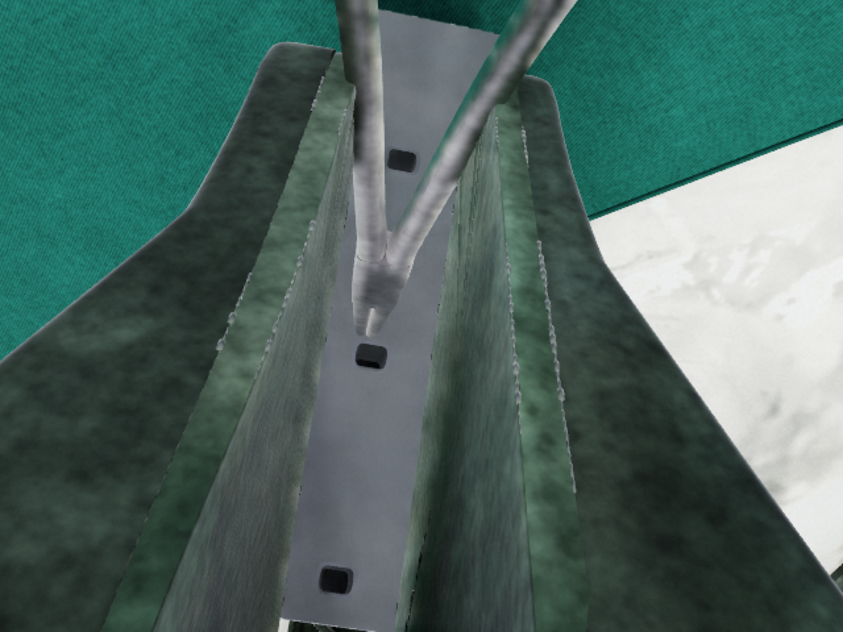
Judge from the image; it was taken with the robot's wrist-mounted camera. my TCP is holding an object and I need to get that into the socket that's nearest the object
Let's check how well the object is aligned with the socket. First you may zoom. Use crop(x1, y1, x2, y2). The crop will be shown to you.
crop(280, 250, 450, 420)
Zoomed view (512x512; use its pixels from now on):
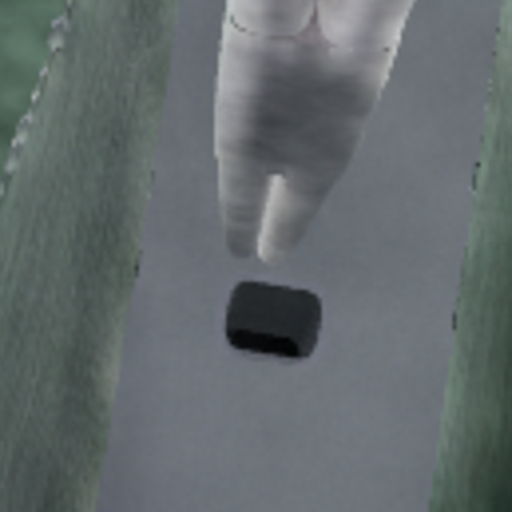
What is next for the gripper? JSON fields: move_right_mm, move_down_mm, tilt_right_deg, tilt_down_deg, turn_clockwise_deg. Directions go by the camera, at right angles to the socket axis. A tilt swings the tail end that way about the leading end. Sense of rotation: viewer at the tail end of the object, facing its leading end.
{"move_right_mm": 3.6, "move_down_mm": -3.0, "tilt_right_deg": 2, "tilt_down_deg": 0, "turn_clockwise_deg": 0}
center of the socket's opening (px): (273, 319)
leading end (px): (257, 244)
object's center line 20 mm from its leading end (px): (287, 128)
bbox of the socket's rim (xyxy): [225, 280, 321, 358]
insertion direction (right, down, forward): [-0.15, 0.28, 0.95]
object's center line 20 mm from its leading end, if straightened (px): (299, 127)
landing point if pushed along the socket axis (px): (214, 365)
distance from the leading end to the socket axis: 5 mm
